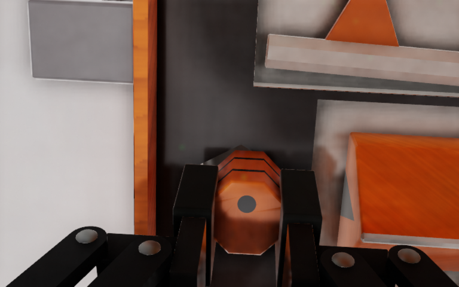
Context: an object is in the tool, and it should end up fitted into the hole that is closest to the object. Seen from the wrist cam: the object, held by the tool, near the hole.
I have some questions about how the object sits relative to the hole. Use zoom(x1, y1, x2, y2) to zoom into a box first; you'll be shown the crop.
zoom(160, 87, 360, 287)
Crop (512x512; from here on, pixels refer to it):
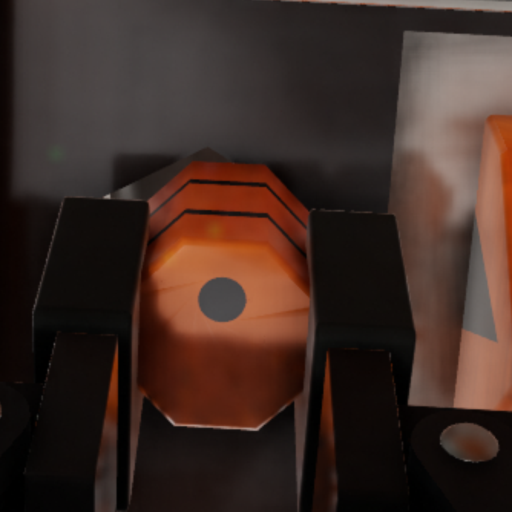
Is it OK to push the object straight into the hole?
Not yet. Move the object 1.8 mm left and 2.1 mm farther from the camera. Then push it straight in.
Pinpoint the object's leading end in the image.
(224, 243)
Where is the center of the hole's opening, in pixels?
(202, 259)
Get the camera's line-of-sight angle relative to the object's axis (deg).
19
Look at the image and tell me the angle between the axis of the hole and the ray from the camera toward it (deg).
20
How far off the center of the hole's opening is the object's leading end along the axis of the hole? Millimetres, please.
1.0 mm
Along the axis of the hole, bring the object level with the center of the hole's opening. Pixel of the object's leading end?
(225, 239)
